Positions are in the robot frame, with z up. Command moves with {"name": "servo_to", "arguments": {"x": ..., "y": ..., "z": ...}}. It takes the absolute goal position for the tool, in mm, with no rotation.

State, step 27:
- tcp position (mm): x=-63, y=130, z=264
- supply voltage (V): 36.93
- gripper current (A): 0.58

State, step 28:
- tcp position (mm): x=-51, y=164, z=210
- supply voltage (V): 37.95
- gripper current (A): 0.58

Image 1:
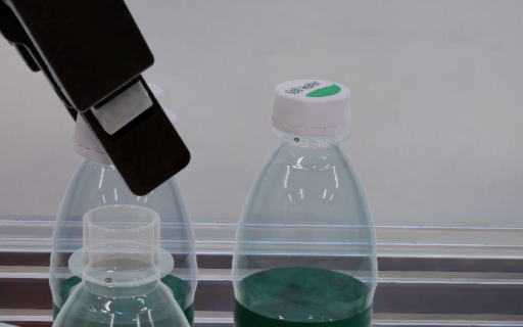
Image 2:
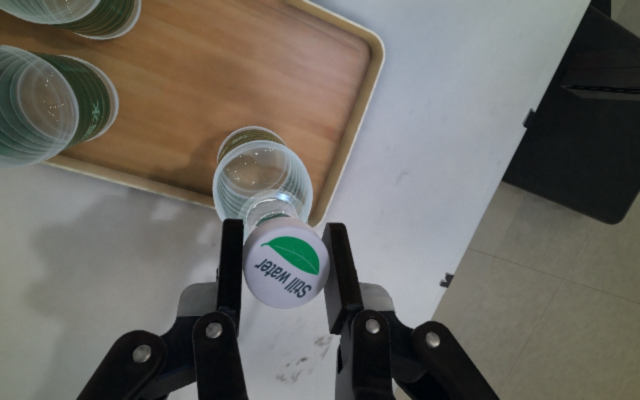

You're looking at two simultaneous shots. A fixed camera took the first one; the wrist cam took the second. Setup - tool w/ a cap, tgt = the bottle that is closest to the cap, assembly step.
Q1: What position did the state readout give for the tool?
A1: x=-51, y=164, z=210

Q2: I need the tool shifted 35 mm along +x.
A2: {"name": "servo_to", "arguments": {"x": -16, "y": 164, "z": 210}}

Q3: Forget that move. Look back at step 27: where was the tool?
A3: x=-63, y=130, z=264
